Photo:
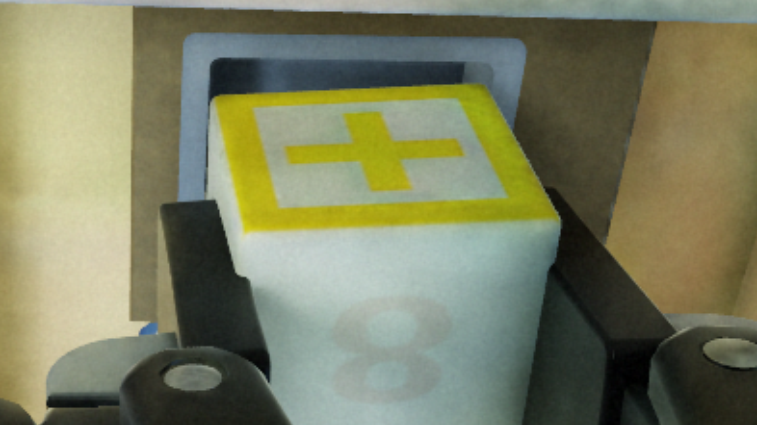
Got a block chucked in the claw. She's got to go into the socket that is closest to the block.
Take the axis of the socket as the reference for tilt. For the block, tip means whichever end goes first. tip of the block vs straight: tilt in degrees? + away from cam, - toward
+3°
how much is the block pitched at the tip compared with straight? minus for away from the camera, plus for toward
-3°
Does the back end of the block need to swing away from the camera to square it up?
Yes
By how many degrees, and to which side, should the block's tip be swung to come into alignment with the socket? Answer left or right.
7 degrees, right
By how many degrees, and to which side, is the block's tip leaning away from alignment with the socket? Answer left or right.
7 degrees, left
